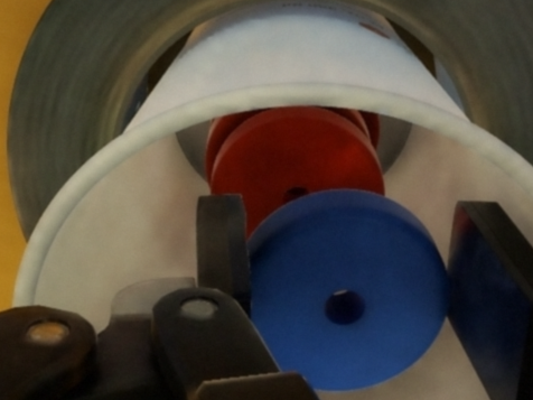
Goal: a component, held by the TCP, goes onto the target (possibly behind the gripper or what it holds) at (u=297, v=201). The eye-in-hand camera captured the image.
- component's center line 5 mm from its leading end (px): (340, 292)
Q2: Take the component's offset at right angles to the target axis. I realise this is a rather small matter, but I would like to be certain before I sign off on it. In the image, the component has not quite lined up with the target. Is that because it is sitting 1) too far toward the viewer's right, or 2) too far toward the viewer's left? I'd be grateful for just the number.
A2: 1
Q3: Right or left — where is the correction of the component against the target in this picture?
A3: Left
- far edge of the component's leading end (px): (343, 361)
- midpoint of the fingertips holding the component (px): (342, 246)
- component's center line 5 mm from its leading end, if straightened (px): (338, 292)
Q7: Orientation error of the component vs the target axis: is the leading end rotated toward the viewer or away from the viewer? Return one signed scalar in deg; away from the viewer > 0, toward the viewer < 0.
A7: +0.2
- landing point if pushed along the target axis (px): (327, 195)
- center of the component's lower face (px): (336, 277)
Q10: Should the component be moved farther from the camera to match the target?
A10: Yes
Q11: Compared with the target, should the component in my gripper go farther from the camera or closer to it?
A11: It should go farther from the camera.
